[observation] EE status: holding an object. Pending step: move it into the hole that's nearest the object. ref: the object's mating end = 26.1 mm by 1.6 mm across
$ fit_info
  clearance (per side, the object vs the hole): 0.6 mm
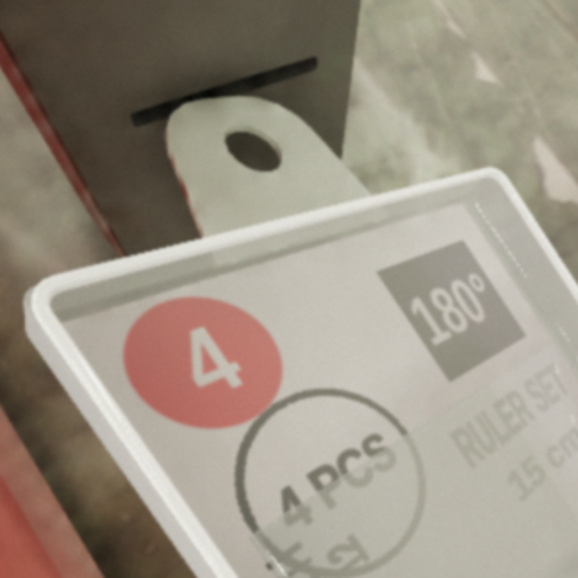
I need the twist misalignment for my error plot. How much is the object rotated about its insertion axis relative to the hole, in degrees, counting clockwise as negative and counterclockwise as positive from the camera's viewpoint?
-18°
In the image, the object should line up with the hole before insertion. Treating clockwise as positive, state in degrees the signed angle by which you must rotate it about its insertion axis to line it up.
-18°
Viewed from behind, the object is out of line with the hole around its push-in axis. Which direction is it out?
Clockwise
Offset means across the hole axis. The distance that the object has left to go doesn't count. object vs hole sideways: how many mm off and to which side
2.0 mm, left
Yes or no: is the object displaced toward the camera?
Yes
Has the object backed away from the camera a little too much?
No
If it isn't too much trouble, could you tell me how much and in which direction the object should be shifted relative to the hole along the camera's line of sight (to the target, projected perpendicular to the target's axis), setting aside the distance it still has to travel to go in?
4.3 mm away from the camera
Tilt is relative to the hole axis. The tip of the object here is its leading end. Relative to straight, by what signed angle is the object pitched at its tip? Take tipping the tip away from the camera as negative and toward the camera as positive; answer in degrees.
+2°
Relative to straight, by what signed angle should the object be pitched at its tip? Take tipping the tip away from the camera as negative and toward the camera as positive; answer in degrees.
-2°
